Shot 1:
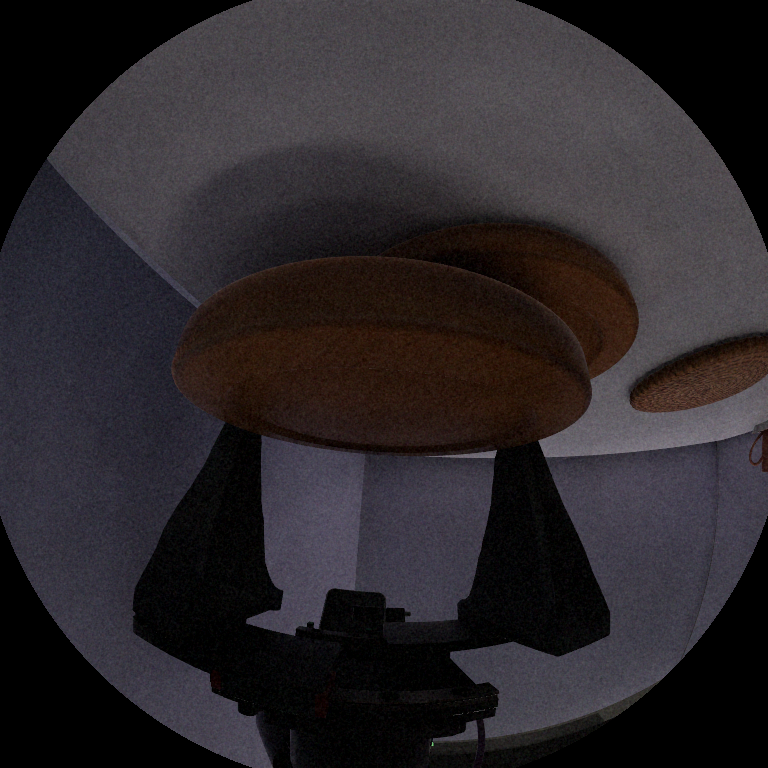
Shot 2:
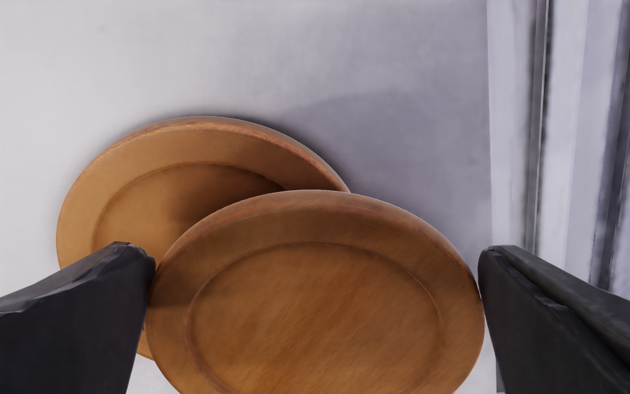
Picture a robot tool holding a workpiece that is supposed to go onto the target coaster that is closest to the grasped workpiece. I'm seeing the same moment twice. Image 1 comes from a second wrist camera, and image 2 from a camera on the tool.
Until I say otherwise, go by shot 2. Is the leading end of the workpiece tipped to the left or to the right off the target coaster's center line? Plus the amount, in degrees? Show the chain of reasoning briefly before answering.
Leading end at [314, 322]
10 mm back along its center line: [314, 350]
If it were straight, that would be at [315, 349]
The difference has a component of 0.5 px to the left
At about 3.76 px/mm, that's 0.5 / 3.76 = 0.1 mm
Its back end leans asin(0.1 / 10) = 1° that way, so its leading end points to the right
Answer: right, 1°
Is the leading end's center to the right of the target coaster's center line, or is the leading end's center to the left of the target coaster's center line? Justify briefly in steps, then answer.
Leading end at [314, 322], target coaster at [214, 267]
Gap along the axis ≈ 15.8 mm
Pushed straight on, it lands at [314, 285]
Its miss has a component of 101.2 px to the right
Scale that way ≈ 3.36 px/mm
Offset = 101.2 / 3.36 = 30.1 mm
Answer: right
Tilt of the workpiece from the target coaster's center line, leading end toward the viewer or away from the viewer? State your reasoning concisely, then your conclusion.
Leading end at [314, 322]
10 mm back along its center line: [314, 350]
If it were straight, that would be at [315, 349]
The difference has a component of 1.6 px away from the viewer
At about 2.72 px/mm, that's 1.6 / 2.72 = 0.6 mm
Its back end leans asin(0.6 / 10) = 3° that way, so its leading end points toward the viewer
Answer: toward
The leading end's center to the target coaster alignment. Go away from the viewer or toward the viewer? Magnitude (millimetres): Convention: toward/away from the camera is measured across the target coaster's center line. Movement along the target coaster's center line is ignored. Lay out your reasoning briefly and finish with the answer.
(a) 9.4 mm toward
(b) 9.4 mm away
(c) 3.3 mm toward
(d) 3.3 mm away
Shot 2: leading end at [314, 322], target coaster at [214, 267]
Shot 1: leading end at [381, 400], target coaster at [485, 362]
Let g be the gap along the axis, d the offset away from shot 2's camera, and s the offset to the right in shot 2
s ≈ 30.1 mm
In shot 2 it looks 9.6 mm out along the axis: 0.64 g + 0.77 d - 0.1 s = 9.6
In shot 1 it looks 7.7 mm out along the axis: 0.92 g - 0.34 d - 0.19 s = 7.7
Solving: g = 15.8 mm, d = 3.3 mm
Answer: c
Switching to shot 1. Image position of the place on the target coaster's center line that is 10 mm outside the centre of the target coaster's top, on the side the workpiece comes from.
[487, 395]
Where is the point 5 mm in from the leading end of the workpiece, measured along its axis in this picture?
[380, 421]
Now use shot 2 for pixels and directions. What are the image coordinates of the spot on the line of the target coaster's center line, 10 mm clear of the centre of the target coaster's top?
[209, 290]
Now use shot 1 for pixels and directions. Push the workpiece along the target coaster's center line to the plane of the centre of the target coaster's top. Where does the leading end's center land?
[386, 341]
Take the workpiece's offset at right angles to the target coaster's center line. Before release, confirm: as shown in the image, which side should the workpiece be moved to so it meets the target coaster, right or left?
Right
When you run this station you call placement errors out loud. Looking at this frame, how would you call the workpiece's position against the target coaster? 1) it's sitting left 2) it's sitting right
1
